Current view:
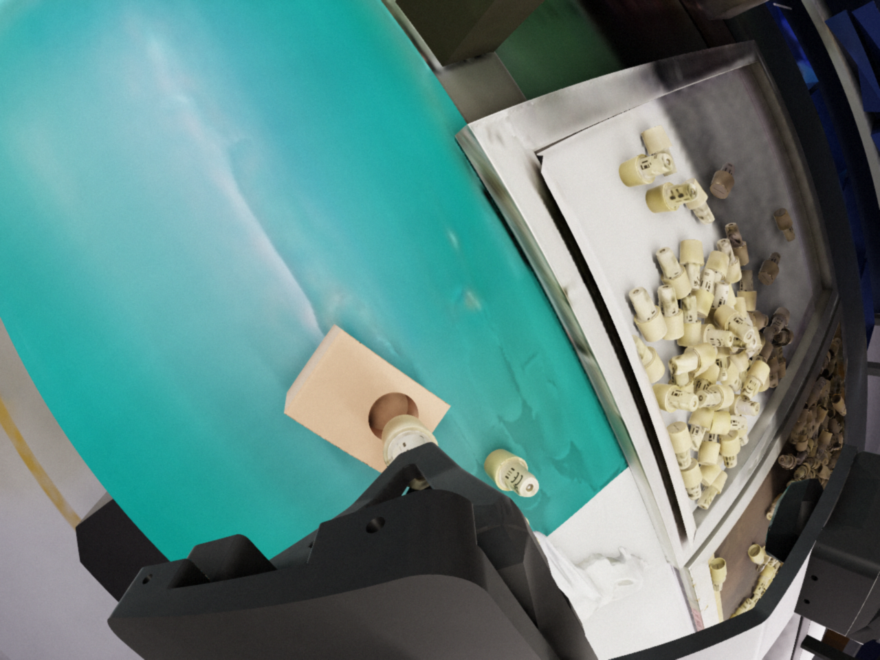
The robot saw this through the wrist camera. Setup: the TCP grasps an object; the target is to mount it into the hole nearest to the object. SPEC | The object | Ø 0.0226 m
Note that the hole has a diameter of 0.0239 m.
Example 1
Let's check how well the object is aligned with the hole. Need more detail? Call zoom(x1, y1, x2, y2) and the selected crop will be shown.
zoom(360, 350, 490, 480)
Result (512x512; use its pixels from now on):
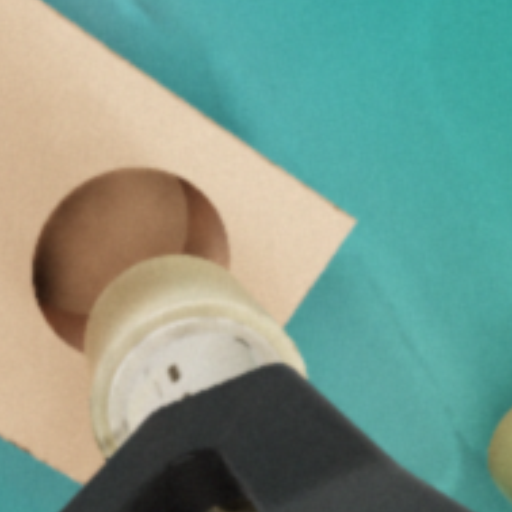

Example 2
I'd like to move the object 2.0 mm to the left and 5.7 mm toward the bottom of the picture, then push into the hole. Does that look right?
No. That move goes the wrong way. Swing the object's back end 6° to the right and 2° toward the top of the picture, pivoting on its leading end. Shift the object 2.0 mm to the left and 5.7 mm toward the top of the picture. Then guide it straight in.

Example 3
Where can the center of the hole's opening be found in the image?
(132, 266)

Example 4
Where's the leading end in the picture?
(172, 338)

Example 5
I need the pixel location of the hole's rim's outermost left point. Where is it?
(30, 274)

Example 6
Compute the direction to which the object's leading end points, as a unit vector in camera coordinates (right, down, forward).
[-0.23, -0.11, 0.97]

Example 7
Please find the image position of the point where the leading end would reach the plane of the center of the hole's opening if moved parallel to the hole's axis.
(150, 311)
